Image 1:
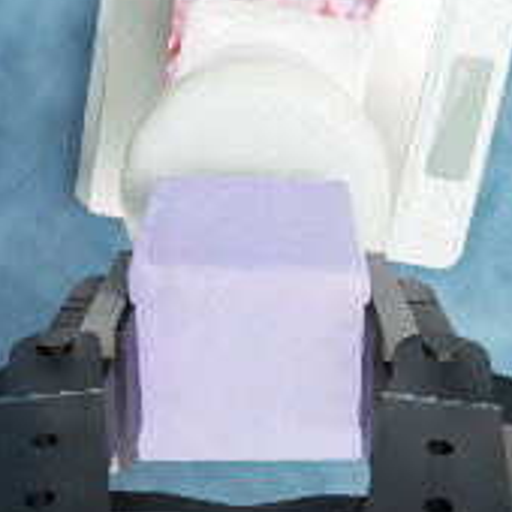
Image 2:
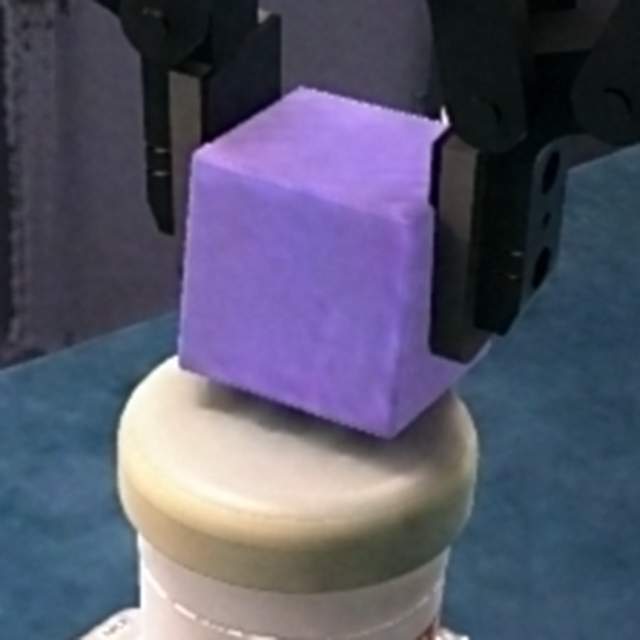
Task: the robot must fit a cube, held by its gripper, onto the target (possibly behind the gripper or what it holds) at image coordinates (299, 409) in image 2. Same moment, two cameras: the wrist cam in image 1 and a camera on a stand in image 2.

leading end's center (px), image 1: (252, 256)
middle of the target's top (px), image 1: (254, 203)
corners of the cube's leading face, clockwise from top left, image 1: (151, 174), (351, 173), (347, 334), (161, 334)
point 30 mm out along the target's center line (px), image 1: (252, 269)
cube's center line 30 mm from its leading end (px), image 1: (250, 352)
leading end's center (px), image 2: (332, 362)
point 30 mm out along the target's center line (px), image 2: (308, 235)
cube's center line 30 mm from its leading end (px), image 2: (352, 180)
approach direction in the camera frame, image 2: [-0.04, 0.79, 0.62]
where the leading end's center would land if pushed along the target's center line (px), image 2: (331, 379)
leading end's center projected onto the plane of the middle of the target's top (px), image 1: (252, 250)
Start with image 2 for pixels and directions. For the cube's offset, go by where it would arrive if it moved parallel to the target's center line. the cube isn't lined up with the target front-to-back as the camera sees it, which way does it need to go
forward, toward the camera
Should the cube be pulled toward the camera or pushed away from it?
pulled
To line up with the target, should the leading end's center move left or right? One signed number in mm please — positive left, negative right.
4.6
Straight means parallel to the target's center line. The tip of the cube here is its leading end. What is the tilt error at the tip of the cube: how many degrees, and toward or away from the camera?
6° toward the camera
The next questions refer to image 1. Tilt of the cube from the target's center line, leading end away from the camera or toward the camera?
toward
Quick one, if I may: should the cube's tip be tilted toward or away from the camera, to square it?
Away
